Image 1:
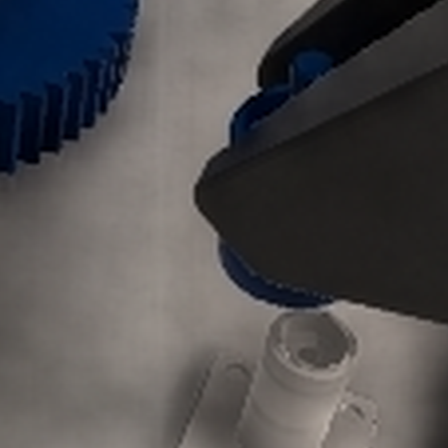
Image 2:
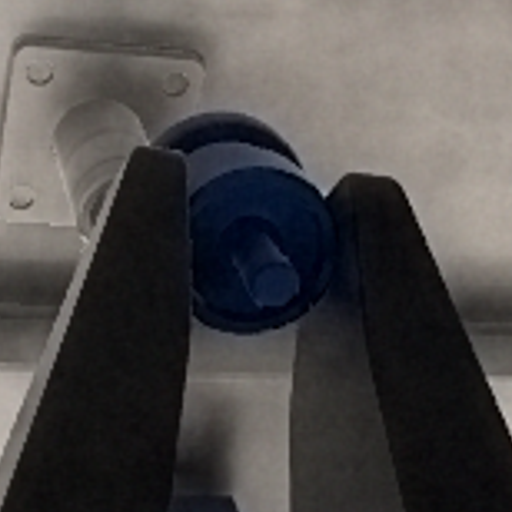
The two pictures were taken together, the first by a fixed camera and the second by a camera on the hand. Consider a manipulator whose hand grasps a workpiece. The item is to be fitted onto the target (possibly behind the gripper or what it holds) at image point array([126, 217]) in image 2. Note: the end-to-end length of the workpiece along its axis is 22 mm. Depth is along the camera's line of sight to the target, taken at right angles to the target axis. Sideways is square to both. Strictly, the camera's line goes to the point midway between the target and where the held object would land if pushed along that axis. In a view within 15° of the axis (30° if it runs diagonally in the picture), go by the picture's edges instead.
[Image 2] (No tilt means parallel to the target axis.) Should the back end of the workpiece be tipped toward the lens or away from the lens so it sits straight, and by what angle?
Away from the lens, 9°
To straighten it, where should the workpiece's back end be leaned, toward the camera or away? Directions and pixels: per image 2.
It should be leaned away from the camera.
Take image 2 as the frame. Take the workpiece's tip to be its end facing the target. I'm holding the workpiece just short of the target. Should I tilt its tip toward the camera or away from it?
Toward the camera.
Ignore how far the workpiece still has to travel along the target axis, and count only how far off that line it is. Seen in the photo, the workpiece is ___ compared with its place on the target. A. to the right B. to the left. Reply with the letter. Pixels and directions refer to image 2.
A
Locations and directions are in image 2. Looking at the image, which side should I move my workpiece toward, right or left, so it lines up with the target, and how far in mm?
Left, 7.4 mm
